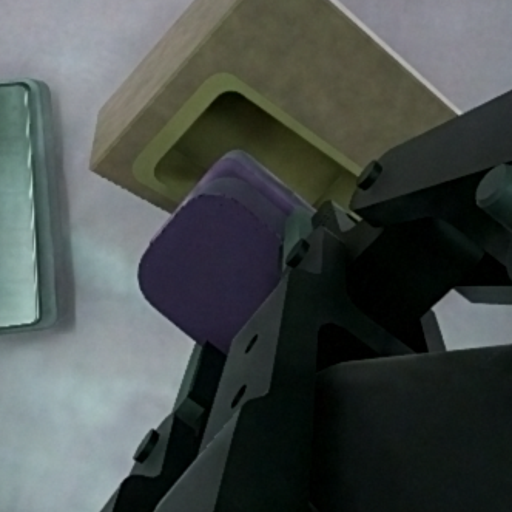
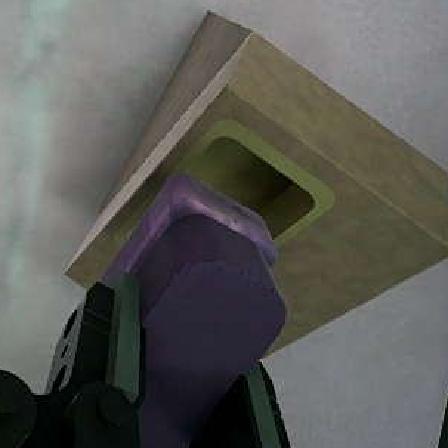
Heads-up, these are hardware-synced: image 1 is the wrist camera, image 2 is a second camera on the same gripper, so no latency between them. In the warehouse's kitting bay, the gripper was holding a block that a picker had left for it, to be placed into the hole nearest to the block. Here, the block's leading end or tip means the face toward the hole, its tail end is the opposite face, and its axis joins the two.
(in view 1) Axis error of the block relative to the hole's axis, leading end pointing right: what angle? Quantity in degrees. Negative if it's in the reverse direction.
7
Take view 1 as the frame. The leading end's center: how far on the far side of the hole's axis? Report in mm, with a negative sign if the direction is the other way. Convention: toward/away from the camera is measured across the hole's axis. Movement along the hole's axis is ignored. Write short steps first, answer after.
View 1: leading end at (285, 260), hole at (272, 184)
View 2: leading end at (163, 276), hole at (210, 222)
Let g be the gap along the axis, d the offset away from view 1's camera, and s the offset to the right in view 1
s ≈ -2.6 mm
In view 1 it looks 20.7 mm out along the axis: 0.59 g + 0.81 d + 0.01 s = 20.7
In view 2 it looks -7.3 mm across the axis (right is positive): -0.81 d + 0.59 s = -7.3
Solving: g = 25.4 mm, d = 7.1 mm
Final answer: 7.1
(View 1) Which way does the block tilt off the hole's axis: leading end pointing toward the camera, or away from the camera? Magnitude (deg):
28° away
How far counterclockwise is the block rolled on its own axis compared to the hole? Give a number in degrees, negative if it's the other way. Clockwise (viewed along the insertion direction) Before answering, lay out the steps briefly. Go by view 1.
Across its leading end, its midline runs from (198, 187) to (372, 332)
Matched to the hole, that would run from (199, 186) to (371, 333)
So it's rolled about 1° counterclockwise
Final answer: 1
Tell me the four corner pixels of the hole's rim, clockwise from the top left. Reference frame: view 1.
(227, 83), (382, 193), (309, 267), (146, 174)
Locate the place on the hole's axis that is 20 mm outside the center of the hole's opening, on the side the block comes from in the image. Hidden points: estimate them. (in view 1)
(285, 225)
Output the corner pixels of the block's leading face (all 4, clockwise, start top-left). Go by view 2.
(175, 165), (268, 218), (152, 376), (62, 332)
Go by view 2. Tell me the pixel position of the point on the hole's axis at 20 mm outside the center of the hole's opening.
(193, 269)
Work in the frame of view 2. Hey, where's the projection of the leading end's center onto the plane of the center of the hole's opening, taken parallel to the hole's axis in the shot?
(188, 218)
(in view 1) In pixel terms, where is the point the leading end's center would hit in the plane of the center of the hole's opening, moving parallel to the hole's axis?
(270, 205)
